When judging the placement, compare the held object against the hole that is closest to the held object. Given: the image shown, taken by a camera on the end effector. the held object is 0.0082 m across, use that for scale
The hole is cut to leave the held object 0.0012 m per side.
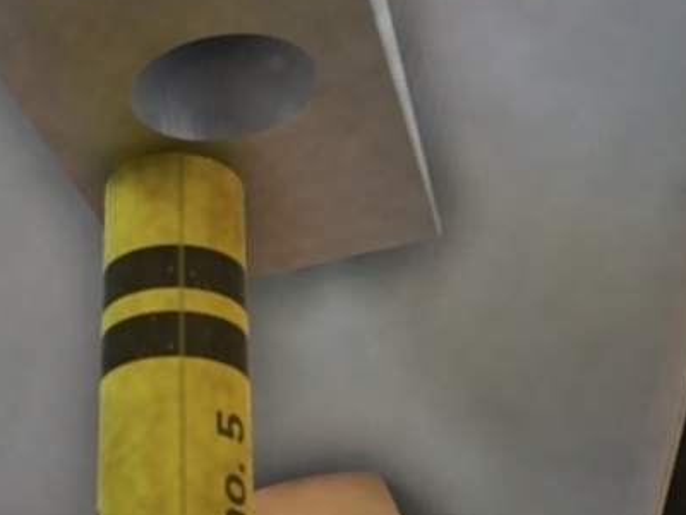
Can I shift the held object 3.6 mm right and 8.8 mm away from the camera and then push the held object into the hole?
Not yet. That move goes the wrong way. Swing the held object's rear end 6° right, pivoting on its leading end. Shift the held object 3.6 mm right and 8.8 mm toward the camera. Then guide it straight in.
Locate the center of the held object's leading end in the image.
(174, 185)
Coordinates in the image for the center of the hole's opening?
(224, 89)
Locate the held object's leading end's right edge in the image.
(242, 182)
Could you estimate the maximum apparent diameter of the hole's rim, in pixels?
191
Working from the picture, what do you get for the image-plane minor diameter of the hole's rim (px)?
104
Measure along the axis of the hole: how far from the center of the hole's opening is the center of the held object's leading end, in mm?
0.5 mm
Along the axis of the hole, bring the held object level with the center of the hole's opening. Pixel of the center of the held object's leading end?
(173, 178)
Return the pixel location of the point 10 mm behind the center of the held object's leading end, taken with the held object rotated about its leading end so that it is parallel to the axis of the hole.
(194, 340)
